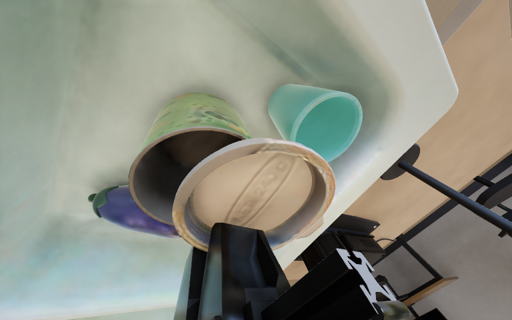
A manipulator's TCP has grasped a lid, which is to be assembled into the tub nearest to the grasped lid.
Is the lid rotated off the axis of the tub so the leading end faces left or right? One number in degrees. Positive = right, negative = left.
5

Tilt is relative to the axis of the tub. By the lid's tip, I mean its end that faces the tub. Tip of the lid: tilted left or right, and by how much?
Right by 5°

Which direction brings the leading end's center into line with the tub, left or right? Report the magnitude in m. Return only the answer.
Left, 0.0207 m

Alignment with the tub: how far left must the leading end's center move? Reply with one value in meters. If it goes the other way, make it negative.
0.0207

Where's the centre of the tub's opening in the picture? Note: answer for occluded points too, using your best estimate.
[206, 186]

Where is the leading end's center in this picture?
[255, 195]

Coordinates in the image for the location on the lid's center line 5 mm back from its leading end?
[257, 204]

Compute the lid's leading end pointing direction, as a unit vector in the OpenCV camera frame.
[-0.19, -0.56, 0.80]

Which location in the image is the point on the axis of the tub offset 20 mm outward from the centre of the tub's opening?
[209, 221]

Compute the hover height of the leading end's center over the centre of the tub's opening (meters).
0.0133 m

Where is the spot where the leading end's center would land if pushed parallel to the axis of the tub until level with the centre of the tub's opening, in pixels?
[248, 176]

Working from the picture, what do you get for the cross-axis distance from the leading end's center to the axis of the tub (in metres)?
0.0207 m
